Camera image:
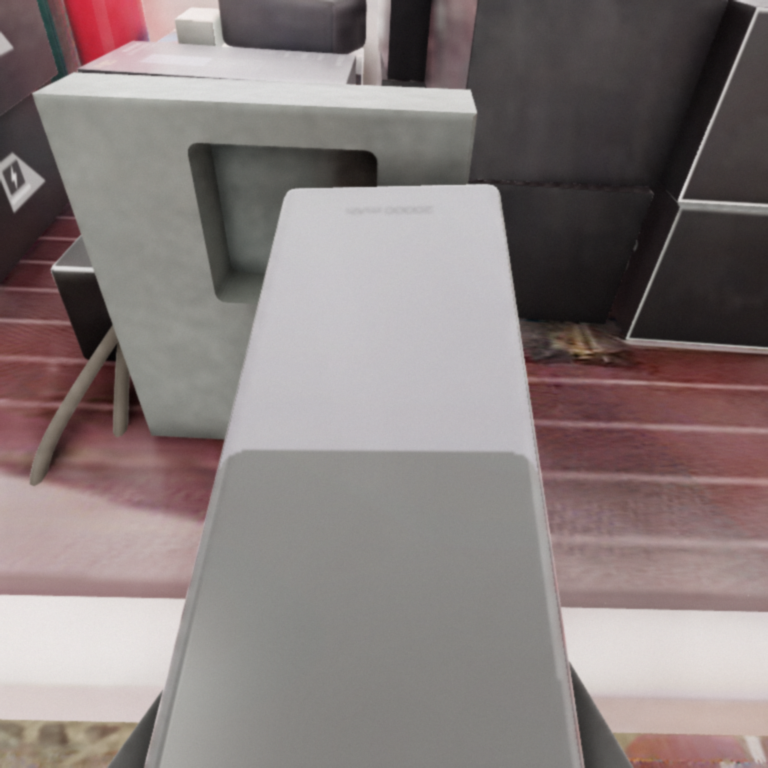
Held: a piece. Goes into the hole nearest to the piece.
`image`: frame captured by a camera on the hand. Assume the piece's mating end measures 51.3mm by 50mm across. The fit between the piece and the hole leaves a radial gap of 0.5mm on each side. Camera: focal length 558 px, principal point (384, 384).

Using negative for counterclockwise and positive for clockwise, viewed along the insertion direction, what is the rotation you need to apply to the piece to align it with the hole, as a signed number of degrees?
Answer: +4°

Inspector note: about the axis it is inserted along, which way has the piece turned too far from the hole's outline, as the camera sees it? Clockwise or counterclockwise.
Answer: counterclockwise

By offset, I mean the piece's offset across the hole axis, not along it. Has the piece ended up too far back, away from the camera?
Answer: No

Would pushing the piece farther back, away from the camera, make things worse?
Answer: No

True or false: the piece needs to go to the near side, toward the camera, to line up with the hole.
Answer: False

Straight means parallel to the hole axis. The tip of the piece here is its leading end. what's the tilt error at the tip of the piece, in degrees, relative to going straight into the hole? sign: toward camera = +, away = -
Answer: +12°

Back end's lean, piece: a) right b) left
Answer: a

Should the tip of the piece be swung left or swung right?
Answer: It should be swung right.

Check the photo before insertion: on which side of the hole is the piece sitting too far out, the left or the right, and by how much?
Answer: The right, 31.0 mm

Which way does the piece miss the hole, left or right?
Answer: right
